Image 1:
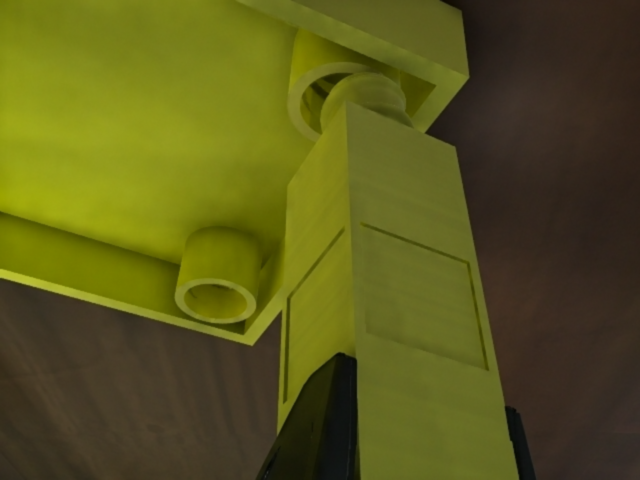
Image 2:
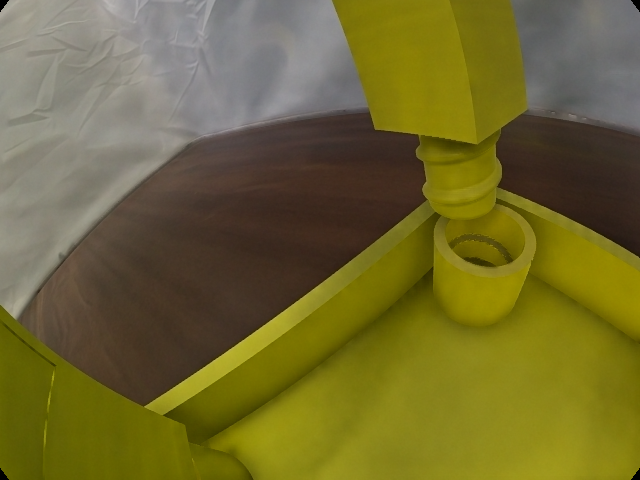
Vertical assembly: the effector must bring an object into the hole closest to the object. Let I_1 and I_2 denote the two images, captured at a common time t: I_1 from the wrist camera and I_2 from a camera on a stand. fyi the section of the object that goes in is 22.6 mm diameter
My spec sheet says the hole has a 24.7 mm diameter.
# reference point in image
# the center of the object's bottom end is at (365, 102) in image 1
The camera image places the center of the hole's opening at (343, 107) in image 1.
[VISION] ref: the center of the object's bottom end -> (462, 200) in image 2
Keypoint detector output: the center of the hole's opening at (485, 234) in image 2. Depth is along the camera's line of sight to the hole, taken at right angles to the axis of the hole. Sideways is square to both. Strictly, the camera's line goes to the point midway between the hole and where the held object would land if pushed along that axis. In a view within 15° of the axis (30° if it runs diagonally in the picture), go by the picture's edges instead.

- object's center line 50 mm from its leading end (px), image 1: (375, 241)
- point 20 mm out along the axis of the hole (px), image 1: (341, 158)
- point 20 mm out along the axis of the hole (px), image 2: (492, 174)
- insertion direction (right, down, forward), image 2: [0.29, 0.72, 0.63]
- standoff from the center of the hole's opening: 7 mm
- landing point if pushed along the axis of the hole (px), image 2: (461, 218)
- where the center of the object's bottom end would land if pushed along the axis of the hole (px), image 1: (365, 85)

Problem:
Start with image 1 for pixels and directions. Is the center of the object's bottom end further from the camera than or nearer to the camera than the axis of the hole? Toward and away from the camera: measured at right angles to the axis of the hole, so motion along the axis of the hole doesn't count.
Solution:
nearer

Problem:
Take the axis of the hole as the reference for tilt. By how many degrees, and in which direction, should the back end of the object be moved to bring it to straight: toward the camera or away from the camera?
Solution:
4°, away from the camera

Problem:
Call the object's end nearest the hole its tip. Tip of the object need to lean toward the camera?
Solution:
Yes

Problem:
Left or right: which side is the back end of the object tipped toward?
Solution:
Right

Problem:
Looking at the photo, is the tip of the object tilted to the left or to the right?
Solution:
To the left.

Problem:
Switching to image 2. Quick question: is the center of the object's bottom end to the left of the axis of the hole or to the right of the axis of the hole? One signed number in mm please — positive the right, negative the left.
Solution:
-8

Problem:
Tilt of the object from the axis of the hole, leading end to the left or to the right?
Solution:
right

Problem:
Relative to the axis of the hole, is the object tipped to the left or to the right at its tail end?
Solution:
left
